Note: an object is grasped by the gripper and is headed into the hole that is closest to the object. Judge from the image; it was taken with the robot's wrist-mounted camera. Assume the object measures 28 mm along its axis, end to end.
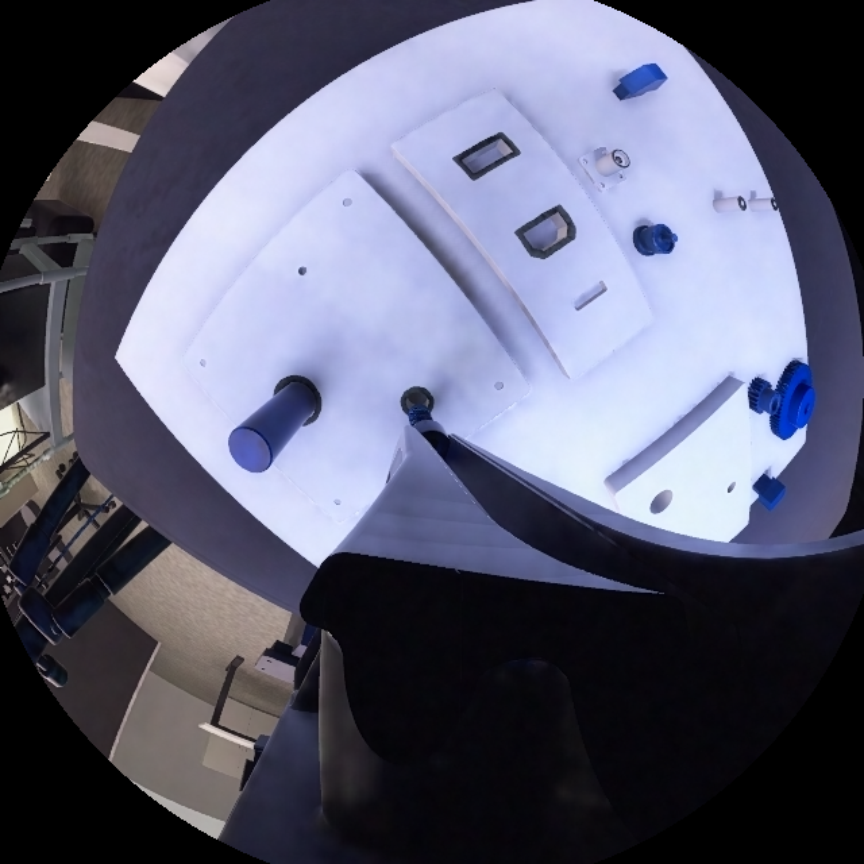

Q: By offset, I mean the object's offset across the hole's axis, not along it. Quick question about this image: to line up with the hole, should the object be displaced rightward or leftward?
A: It should be displaced leftward.
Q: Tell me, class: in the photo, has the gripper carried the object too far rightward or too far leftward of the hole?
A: It has carried it too far rightward.
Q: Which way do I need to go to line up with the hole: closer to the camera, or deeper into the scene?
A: Closer to the camera.
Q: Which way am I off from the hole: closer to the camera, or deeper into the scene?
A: Deeper into the scene.
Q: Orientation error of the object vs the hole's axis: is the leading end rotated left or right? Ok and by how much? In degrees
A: Left, 8°
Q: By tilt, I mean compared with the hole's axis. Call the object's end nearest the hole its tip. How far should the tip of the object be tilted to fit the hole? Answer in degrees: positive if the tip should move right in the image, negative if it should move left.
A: +8°
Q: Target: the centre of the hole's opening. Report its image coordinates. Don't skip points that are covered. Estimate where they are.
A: (417, 402)
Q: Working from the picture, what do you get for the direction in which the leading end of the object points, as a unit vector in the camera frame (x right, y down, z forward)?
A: [-0.16, -0.43, 0.89]
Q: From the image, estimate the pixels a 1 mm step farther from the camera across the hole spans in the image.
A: 2.4
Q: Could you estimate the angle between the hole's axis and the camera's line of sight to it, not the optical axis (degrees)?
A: 20°
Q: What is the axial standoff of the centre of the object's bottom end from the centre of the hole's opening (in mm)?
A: 6.2 mm
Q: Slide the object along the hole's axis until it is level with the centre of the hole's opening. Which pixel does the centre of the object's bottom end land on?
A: (418, 407)
